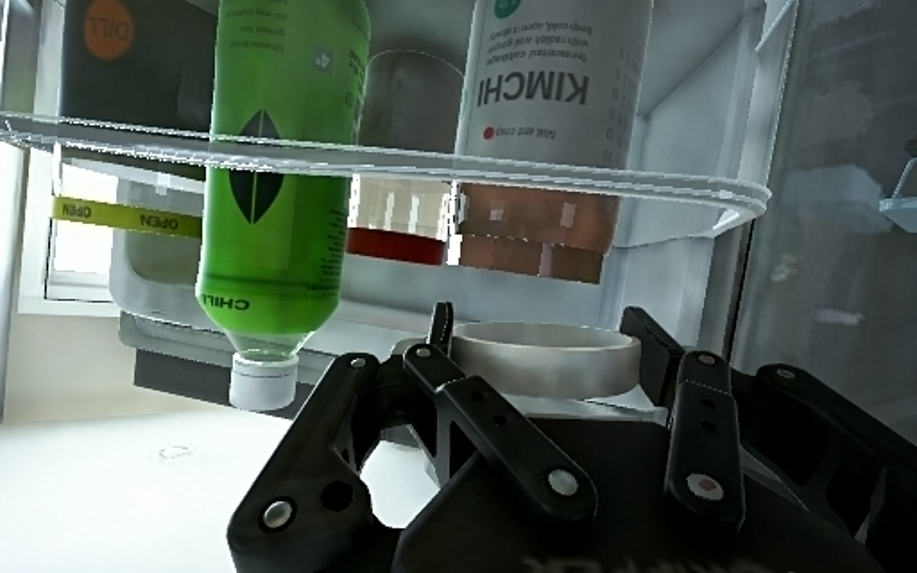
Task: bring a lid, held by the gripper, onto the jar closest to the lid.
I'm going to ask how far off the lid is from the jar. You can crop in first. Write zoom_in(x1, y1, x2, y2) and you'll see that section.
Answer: zoom_in(390, 100, 810, 520)
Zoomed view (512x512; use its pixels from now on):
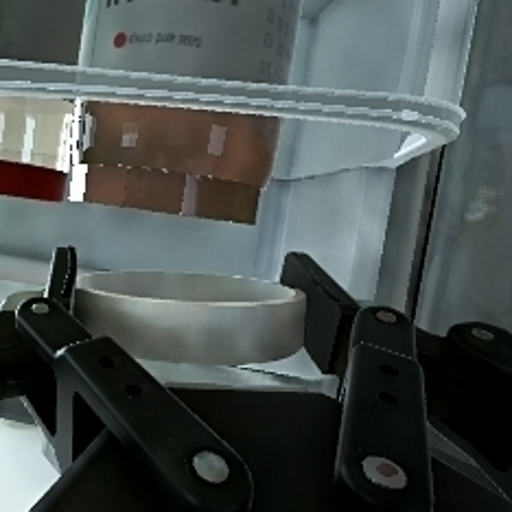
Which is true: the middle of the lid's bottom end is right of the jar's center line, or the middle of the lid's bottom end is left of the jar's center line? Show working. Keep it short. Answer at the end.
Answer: Leading end at [180, 283], jar at [159, 212]
Gap along the axis ≈ 22.1 mm
Pushed straight on, it lands at [190, 216]
Its miss has a component of 31.4 px right
Scale that way ≈ 2.93 px/mm
Offset = 31.4 / 2.93 = 10.7 mm
So: Right
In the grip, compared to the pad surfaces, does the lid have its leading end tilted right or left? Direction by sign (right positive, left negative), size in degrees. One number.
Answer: 0
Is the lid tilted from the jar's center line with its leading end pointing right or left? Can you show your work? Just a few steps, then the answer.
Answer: Leading end at [180, 283]
10 mm back along its center line: [179, 314]
If it were straight, that would be at [176, 313]
The difference has a component of 3.6 px right
At about 3.13 px/mm, that's 3.6 / 3.13 = 1.2 mm
Its rear end leans asin(1.2 / 10) = 7° that way, so its leading end points left
So: Left
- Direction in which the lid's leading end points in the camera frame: [0.03, -1.00, -0.02]
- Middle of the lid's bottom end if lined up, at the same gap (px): [151, 271]
